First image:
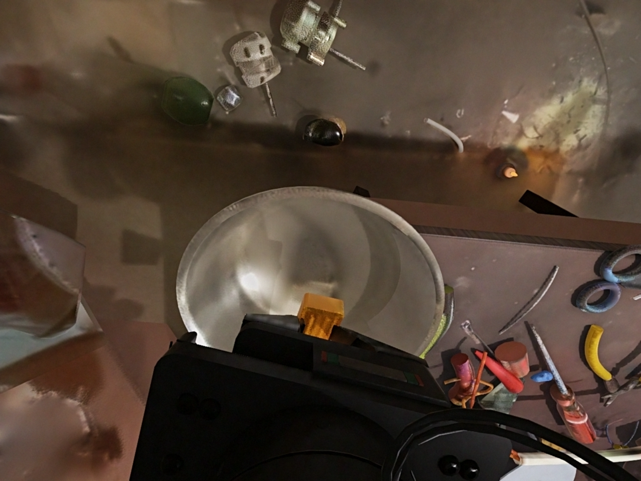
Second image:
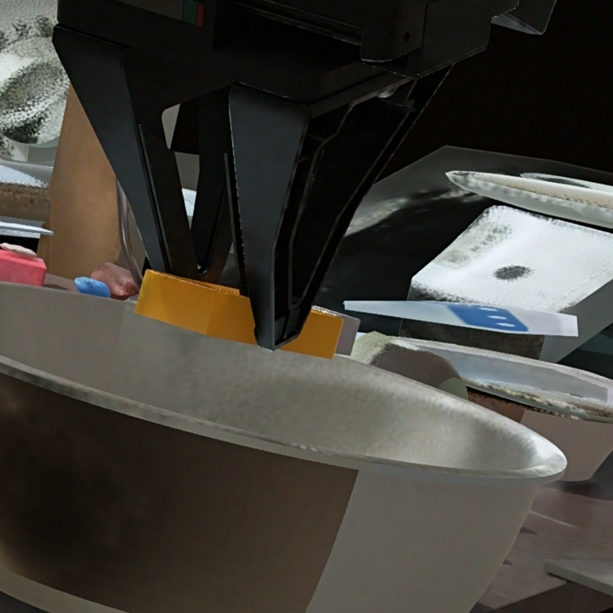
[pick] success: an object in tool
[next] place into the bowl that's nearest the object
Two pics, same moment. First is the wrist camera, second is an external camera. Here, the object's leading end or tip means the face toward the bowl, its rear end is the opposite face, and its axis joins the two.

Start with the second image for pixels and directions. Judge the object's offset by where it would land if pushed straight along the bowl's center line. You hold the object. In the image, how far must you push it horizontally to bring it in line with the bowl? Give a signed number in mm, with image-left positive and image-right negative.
+5.0 mm
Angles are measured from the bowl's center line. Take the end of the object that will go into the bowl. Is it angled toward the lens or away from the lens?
Toward the lens
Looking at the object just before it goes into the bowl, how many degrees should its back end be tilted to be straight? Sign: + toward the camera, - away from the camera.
+5°
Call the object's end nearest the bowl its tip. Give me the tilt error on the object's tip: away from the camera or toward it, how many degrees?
Toward the camera, 5°
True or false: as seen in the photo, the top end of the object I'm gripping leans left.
False
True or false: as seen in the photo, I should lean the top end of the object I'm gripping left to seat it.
True
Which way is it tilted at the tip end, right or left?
left
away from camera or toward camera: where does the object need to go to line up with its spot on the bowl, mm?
toward camera, 15.4 mm
